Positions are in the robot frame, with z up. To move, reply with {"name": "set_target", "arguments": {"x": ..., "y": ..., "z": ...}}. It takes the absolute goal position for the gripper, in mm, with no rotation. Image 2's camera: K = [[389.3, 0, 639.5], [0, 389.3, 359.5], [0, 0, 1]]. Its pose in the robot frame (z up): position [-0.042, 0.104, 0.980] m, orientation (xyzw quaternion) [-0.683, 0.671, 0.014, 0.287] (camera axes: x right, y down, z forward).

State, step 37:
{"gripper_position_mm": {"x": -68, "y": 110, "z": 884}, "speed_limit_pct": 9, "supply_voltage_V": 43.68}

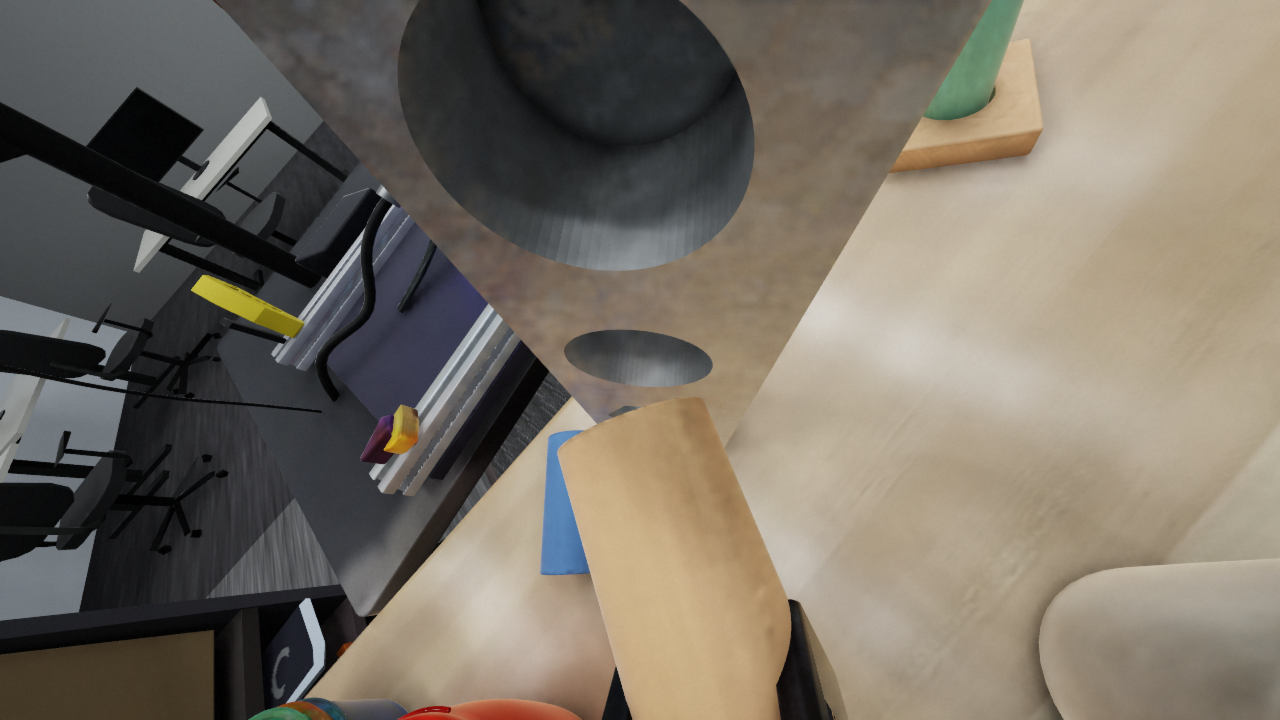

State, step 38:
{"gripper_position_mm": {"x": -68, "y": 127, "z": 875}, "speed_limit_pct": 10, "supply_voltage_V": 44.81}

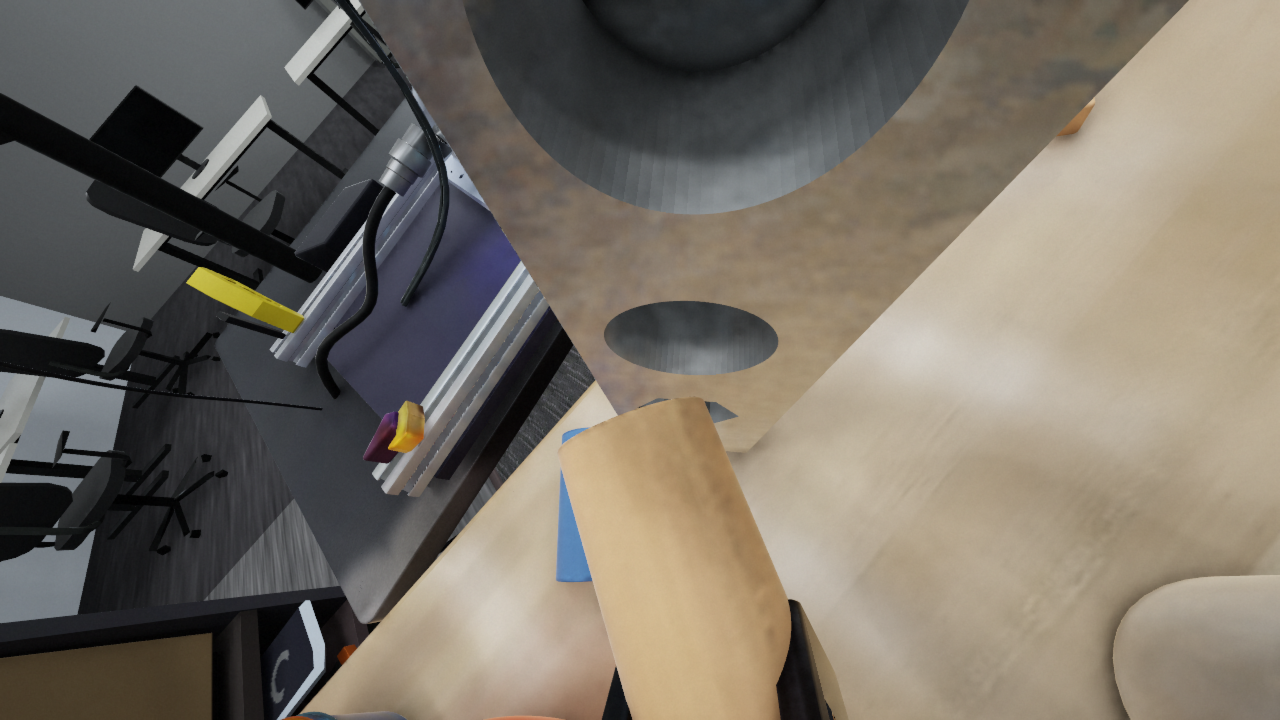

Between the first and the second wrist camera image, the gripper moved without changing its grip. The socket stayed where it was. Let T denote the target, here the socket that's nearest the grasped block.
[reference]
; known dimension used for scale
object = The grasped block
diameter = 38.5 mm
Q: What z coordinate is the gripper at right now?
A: 875 mm
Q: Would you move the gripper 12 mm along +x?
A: {"name": "set_target", "arguments": {"x": -56, "y": 127, "z": 875}}
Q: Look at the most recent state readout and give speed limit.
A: 10%
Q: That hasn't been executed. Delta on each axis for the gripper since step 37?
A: {"x": 0, "y": 17, "z": -9}
